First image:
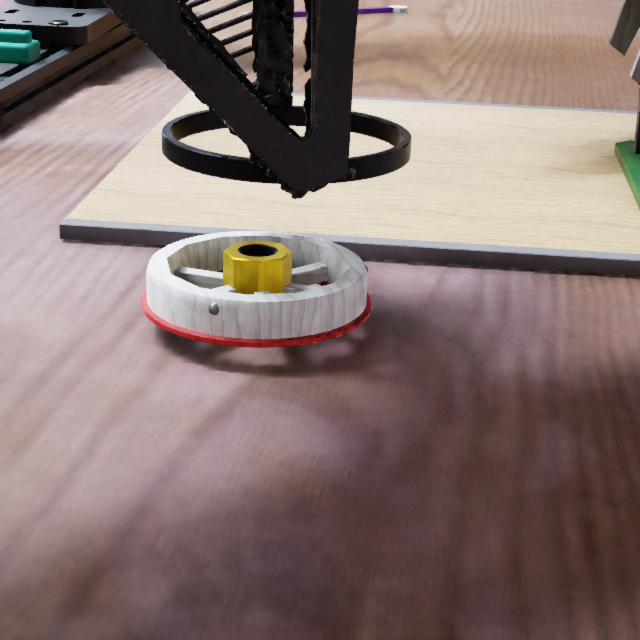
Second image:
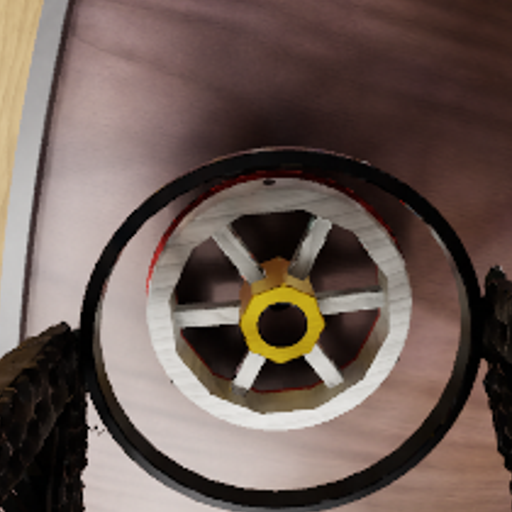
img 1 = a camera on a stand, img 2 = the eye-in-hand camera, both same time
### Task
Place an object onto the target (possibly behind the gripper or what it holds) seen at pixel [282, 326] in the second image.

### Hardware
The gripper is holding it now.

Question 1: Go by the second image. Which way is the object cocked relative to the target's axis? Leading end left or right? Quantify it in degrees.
0 degrees

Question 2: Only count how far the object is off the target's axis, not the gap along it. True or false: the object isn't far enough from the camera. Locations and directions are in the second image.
True

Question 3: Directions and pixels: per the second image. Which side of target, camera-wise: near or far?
Near.
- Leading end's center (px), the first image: (286, 151)
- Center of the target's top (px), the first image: (257, 250)
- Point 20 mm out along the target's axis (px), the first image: (258, 185)
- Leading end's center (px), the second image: (283, 346)
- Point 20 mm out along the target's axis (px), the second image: (289, 362)
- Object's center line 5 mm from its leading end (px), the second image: (285, 358)
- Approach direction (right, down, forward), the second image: [-0.02, -0.08, 1.00]
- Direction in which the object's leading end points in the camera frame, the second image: [-0.02, -0.08, 1.00]
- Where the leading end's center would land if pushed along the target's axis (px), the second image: (275, 293)
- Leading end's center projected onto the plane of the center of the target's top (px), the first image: (284, 248)
